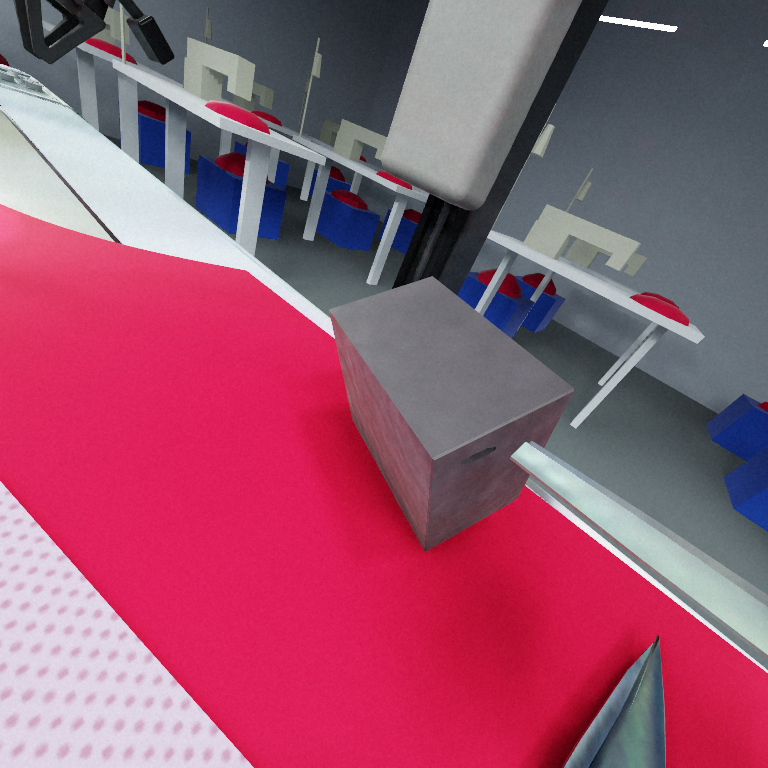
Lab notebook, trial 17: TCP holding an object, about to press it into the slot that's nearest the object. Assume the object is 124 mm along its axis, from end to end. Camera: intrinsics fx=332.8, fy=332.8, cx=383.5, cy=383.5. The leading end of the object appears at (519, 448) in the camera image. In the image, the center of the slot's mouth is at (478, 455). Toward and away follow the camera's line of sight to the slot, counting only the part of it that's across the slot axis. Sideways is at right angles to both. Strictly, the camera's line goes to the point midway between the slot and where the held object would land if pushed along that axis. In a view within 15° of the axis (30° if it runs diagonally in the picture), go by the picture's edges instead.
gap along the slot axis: 6.0 mm
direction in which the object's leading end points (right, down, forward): [-0.66, -0.52, 0.54]
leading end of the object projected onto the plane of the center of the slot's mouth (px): (500, 427)
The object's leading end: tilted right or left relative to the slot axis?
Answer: left
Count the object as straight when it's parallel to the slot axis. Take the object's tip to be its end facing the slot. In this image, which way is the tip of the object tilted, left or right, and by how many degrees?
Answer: Left, 13 degrees
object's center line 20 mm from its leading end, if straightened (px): (603, 538)
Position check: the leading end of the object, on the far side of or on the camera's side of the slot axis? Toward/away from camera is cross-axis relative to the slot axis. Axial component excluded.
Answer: camera's side
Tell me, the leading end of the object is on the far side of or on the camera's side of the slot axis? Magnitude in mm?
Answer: 4.8 mm to the camera's side
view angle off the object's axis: 81°
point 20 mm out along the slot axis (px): (543, 535)
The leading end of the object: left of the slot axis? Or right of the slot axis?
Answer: right
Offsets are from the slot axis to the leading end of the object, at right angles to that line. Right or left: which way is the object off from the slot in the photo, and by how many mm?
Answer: Right, 7.6 mm
